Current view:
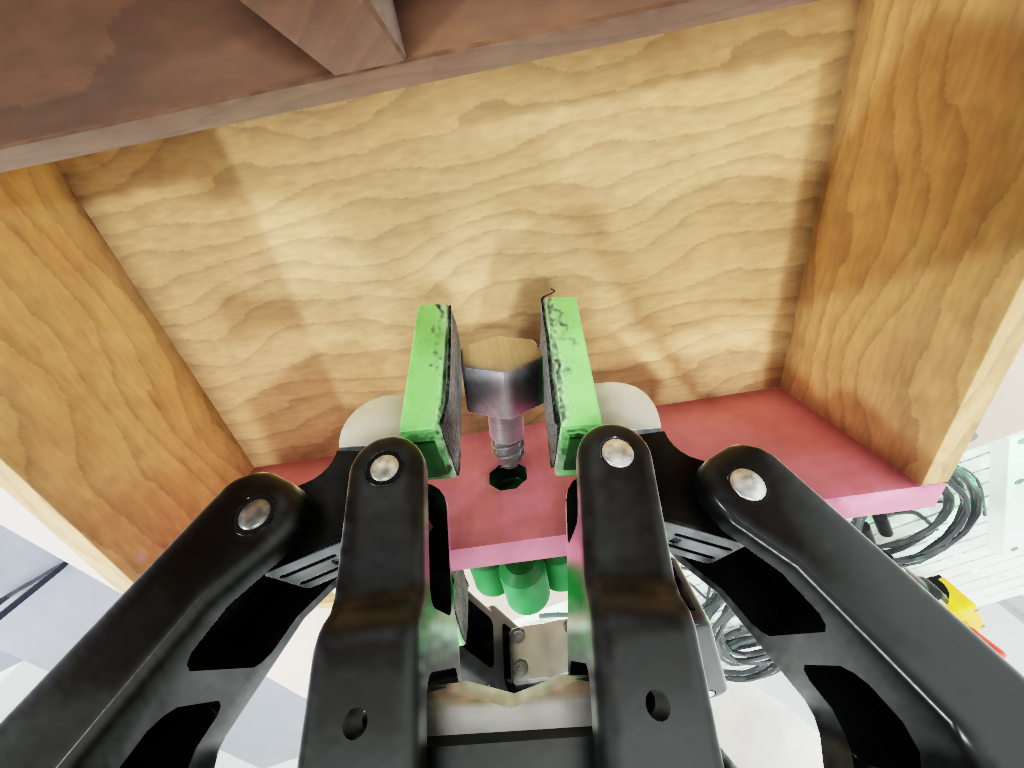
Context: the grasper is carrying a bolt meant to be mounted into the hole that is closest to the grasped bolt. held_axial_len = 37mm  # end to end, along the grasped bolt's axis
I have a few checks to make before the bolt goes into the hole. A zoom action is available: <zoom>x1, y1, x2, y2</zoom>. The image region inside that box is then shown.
<zoom>430, 310, 620, 500</zoom>
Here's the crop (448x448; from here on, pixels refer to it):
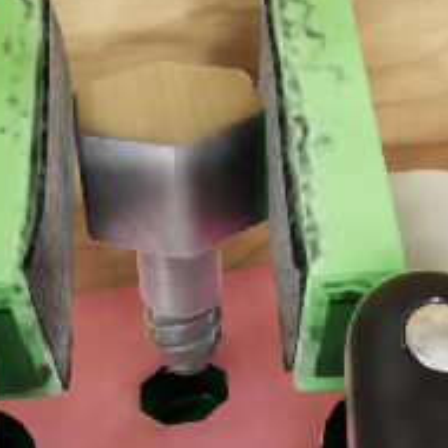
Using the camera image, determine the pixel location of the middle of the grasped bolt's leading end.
(187, 362)
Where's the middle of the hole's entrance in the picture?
(182, 386)
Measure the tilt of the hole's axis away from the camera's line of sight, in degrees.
48.6
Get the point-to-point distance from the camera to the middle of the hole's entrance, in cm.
11.1 cm
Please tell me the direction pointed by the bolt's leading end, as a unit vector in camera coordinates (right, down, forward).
[0.06, 0.87, 0.48]
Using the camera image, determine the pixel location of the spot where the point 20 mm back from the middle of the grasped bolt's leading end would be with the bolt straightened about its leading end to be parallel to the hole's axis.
(158, 231)
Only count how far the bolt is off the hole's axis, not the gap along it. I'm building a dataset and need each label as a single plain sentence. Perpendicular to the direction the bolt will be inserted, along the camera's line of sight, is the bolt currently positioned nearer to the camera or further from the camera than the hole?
It is positioned further from the camera.
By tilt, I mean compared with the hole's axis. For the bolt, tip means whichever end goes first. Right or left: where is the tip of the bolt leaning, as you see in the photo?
left
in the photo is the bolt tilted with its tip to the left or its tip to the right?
left
